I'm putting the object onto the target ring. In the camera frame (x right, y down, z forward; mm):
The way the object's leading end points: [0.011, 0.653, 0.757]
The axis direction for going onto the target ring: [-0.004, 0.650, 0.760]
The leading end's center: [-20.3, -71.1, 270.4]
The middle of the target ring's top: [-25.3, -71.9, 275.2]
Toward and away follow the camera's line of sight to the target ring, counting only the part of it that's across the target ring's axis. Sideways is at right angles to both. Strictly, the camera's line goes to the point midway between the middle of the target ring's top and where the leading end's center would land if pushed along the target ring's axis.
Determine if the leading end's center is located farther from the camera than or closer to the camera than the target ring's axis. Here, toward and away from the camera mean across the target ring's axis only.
closer

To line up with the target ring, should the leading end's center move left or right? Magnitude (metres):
0.0047 m left

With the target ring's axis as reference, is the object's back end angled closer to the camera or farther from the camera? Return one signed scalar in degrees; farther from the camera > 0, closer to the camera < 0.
0

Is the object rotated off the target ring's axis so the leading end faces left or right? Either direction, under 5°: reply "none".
none
